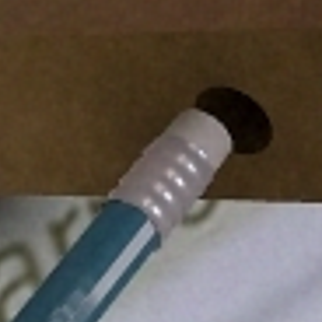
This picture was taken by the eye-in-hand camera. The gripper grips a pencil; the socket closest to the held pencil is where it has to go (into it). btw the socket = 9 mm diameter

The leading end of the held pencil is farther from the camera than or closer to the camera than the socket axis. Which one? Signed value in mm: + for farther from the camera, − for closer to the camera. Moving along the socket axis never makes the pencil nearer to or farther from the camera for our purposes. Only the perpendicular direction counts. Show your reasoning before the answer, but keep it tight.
Leading end at (207,130), socket at (233,120)
Gap along the axis ≈ 4.6 mm
Pushed straight in, it lands at (227,104)
Its miss has a component of 9.8 px closer to the camera
Scale that way ≈ 6.43 px/mm
Offset = 9.8 / 6.43 = 1.5 mm
Answer: -1.5
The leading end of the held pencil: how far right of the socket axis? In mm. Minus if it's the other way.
-1.5
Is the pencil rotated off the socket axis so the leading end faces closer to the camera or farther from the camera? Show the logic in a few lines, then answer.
Leading end at (207,130)
20 mm back along its center line: (104,258)
If it were straight, that would be at (112,251)
The difference has a component of 11.1 px farther from the camera
At about 6.11 px/mm, that's 11.1 / 6.11 = 1.8 mm
Its tail end leans asin(1.8 / 20) = 5° that way, so its leading end points closer to the camera
Answer: Closer
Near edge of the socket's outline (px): (251,97)
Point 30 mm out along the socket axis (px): (92,302)
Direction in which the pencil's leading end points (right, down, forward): [0.59, -0.66, 0.46]
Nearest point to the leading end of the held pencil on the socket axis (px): (212,146)
